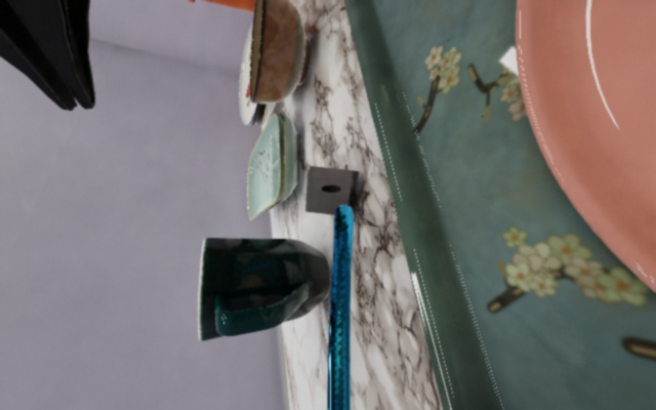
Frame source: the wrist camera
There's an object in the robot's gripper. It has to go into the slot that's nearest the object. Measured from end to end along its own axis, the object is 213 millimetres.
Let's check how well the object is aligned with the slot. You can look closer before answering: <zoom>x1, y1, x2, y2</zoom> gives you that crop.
<zoom>300, 160, 410, 270</zoom>
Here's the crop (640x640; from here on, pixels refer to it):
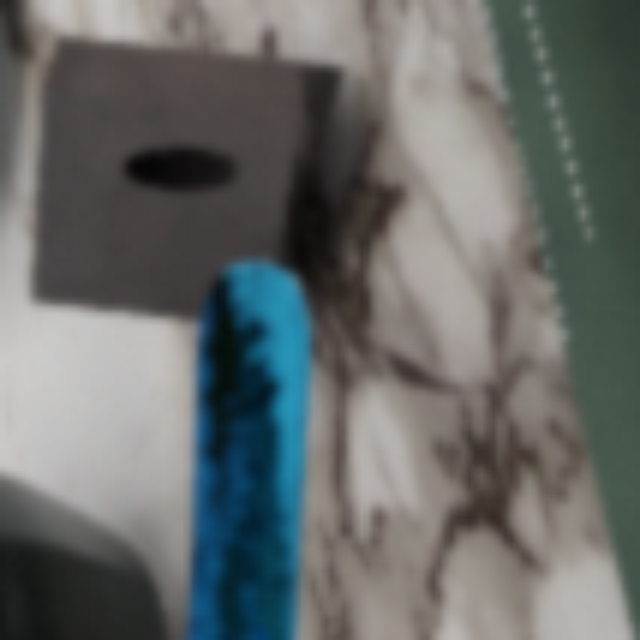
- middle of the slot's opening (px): [181, 169]
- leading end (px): [256, 265]
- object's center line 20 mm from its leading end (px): [255, 394]
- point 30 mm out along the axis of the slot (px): [166, 296]
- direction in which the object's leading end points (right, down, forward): [0.06, -0.65, 0.76]
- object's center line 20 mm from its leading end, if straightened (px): [255, 370]
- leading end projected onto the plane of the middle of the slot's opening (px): [257, 165]

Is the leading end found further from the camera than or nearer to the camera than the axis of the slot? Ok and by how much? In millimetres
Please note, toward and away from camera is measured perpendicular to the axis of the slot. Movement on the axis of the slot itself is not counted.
1.2 mm nearer

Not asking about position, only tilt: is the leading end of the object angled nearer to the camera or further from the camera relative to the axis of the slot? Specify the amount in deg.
9° nearer

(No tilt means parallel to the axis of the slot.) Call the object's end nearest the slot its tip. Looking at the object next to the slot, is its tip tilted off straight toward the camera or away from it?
Its tip is tilted off toward the camera.
